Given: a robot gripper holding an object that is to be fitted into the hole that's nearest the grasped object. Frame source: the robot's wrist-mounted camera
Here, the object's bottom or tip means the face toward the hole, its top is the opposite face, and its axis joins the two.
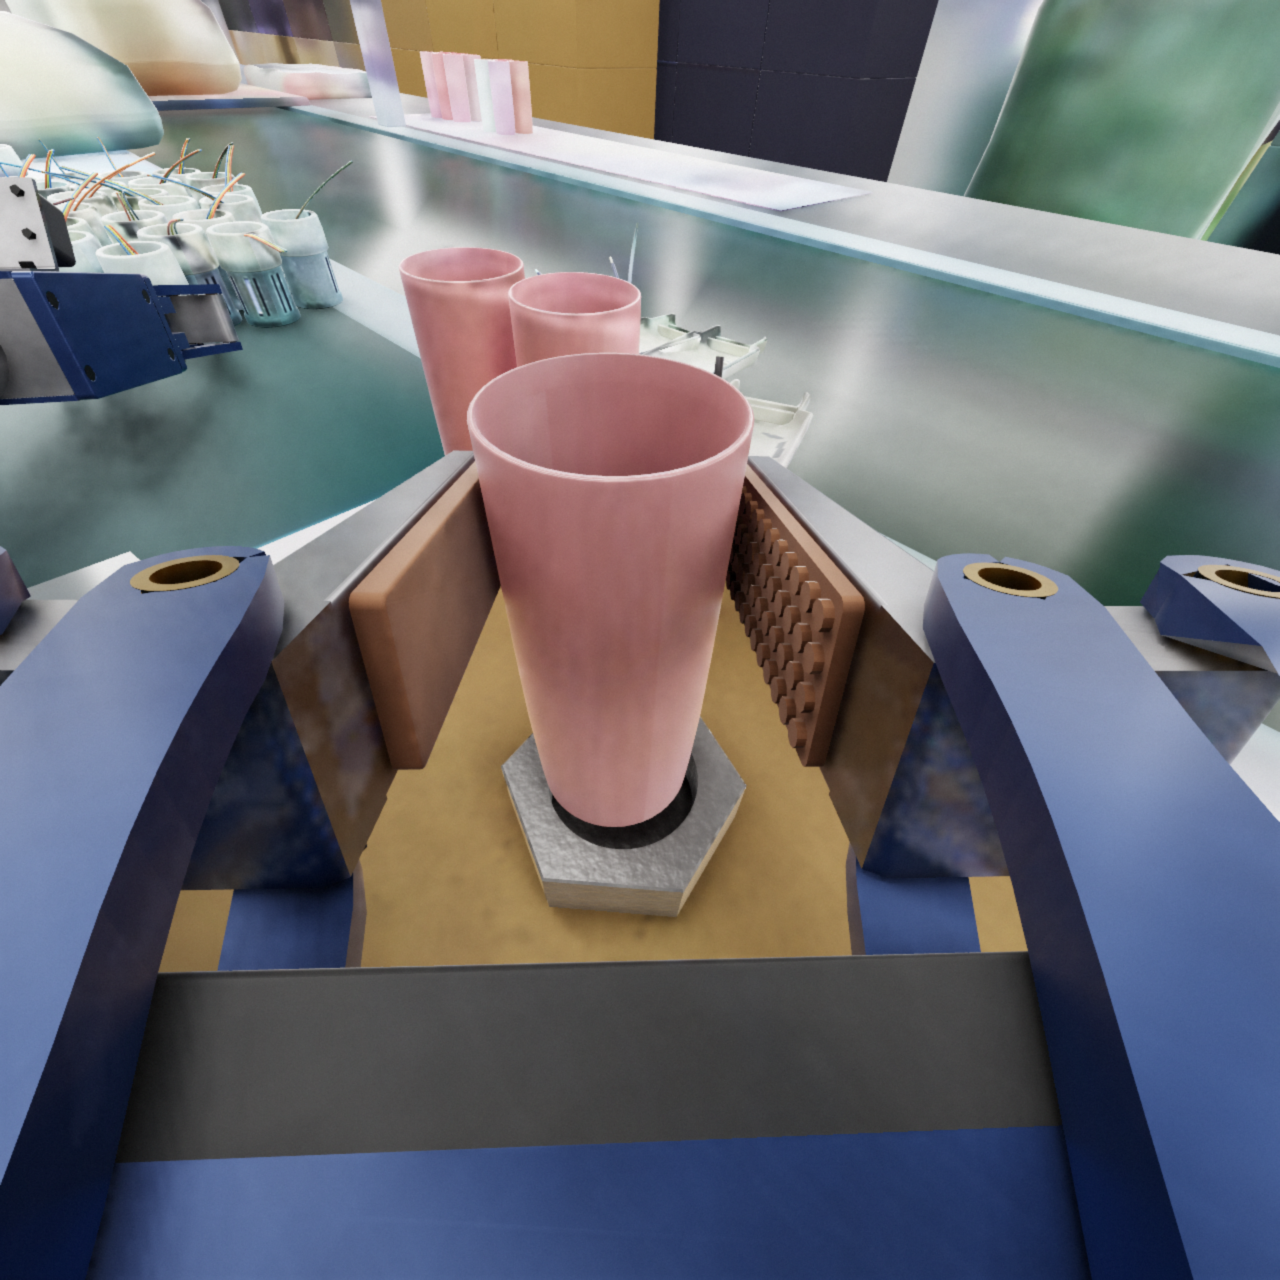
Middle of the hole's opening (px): [623, 774]
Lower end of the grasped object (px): [615, 761]
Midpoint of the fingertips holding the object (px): [613, 516]
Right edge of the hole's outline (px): [697, 775]
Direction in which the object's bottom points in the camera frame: [-0.03, 0.68, 0.73]
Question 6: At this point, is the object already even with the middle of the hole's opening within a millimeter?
Yes
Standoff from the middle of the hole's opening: 0.4 mm
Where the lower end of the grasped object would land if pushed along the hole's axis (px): [615, 762]
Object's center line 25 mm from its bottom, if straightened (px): [616, 704]
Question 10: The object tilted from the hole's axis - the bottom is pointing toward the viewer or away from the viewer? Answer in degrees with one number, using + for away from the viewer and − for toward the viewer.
-1.1
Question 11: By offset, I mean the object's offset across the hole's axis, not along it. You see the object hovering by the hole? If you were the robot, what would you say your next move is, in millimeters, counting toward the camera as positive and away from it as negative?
+3.5 mm
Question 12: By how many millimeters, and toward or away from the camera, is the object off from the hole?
3.5 mm away from the camera.
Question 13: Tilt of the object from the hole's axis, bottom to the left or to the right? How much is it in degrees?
0.5° right
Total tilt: 1.2°
